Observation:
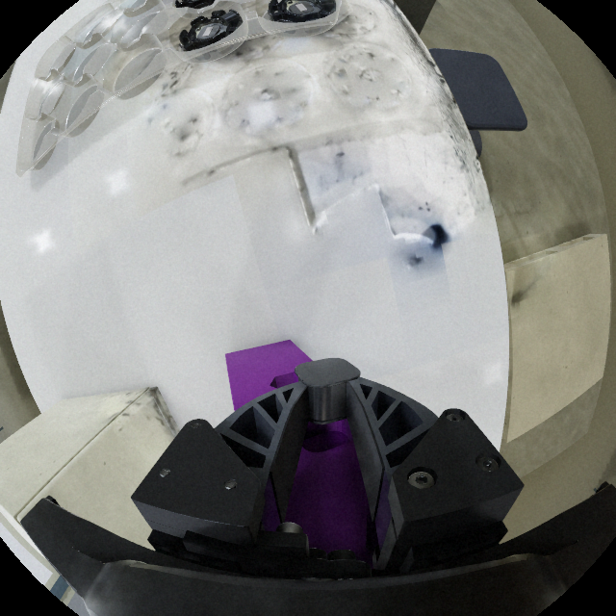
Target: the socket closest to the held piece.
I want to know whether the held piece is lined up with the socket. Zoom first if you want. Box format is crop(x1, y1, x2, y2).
crop(260, 330, 410, 480)
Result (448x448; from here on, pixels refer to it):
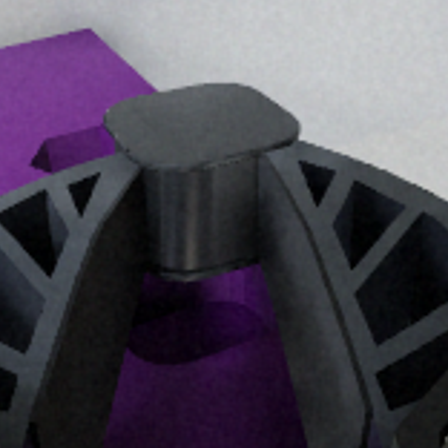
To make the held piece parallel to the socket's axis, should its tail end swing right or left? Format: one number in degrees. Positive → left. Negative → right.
+4
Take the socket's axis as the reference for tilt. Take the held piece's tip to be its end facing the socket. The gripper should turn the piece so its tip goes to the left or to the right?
So the tip goes to the right.
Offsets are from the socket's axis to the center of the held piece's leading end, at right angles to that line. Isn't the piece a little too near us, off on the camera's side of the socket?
No
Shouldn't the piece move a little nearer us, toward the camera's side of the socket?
Yes
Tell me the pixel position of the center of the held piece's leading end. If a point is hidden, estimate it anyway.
(203, 233)
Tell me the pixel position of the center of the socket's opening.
(193, 302)
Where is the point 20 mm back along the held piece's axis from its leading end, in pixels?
(199, 124)
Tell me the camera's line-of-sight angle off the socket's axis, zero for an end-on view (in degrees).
51°
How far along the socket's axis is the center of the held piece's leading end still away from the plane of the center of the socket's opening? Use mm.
12.2 mm
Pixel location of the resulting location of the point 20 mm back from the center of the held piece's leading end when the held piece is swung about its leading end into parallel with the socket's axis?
(190, 126)
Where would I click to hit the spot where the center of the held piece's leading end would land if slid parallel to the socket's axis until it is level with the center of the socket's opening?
(210, 291)
